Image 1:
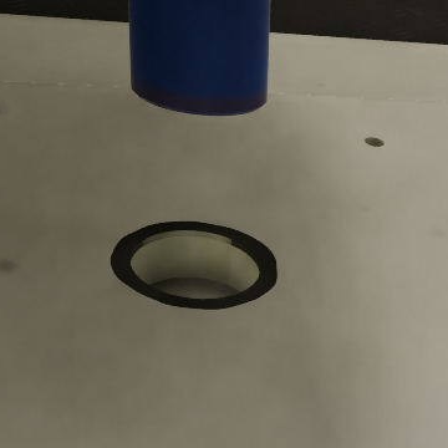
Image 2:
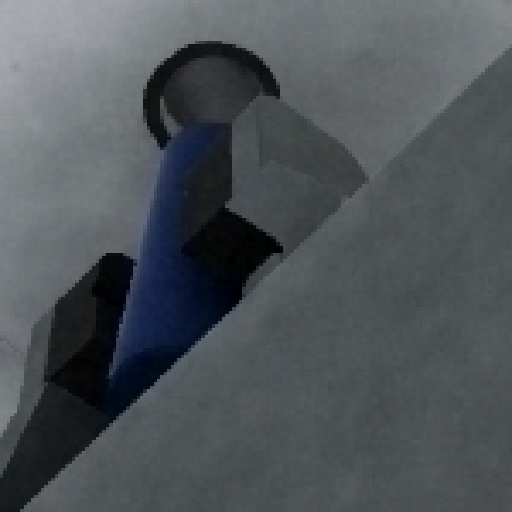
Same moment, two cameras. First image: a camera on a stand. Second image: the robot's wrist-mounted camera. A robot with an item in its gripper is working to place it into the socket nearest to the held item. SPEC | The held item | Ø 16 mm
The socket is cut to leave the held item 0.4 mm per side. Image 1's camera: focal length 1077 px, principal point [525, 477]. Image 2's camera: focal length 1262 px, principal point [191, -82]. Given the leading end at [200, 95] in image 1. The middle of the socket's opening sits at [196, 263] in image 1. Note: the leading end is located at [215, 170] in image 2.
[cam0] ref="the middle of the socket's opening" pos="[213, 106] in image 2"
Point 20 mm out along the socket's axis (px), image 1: [200, 127]
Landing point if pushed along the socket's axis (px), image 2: [214, 107]
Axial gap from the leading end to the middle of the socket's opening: 24 mm
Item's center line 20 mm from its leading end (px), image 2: [203, 252]
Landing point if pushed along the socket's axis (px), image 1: [195, 263]
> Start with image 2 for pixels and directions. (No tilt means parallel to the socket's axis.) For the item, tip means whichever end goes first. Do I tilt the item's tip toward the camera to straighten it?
No.
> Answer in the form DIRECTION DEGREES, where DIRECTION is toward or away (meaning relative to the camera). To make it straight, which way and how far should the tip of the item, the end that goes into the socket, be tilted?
away 6
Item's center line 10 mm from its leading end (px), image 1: [200, 10]
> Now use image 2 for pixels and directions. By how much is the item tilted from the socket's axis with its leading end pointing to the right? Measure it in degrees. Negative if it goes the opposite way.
5
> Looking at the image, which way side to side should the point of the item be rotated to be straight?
Left
